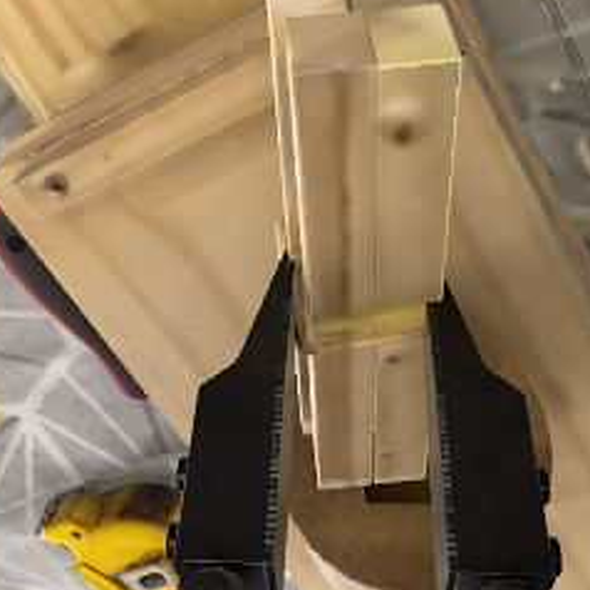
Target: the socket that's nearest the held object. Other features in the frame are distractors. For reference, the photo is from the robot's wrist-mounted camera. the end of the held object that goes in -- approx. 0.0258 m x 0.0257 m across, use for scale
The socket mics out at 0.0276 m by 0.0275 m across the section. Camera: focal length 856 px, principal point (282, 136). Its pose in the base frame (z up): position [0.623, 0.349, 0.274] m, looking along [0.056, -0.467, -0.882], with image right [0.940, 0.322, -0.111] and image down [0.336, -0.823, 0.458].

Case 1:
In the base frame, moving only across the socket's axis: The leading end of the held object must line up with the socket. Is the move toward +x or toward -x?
+x
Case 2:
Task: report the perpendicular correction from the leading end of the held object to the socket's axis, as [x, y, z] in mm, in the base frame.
[9.8, 4.8, -0.1]
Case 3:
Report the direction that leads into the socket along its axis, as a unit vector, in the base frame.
[0.39, -0.81, -0.43]
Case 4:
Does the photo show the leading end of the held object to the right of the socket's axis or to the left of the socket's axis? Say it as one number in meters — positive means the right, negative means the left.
-0.0108
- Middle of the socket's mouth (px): (408, 441)
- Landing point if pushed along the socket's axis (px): (361, 442)
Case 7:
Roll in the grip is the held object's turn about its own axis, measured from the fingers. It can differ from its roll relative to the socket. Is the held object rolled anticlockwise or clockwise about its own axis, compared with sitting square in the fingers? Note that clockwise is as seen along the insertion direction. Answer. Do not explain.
Anticlockwise
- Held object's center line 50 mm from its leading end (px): (358, 294)
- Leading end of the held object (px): (359, 431)
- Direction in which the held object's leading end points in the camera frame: [0.06, 0.75, 0.66]
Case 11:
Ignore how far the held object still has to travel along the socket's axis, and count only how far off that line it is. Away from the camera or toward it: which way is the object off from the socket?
away
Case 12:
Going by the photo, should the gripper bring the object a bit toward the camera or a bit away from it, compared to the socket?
A bit toward the camera, 1.7 mm.
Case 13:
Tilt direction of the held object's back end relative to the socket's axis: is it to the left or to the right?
Right
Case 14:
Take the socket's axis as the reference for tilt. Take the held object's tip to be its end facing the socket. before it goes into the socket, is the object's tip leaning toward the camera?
yes
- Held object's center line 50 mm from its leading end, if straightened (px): (335, 340)
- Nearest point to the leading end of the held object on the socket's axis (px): (407, 430)
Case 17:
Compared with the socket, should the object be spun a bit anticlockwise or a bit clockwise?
clockwise
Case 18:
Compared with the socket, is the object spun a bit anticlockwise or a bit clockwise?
anticlockwise
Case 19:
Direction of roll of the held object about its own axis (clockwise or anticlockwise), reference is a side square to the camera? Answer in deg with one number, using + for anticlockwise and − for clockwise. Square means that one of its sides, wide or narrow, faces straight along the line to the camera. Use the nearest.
8
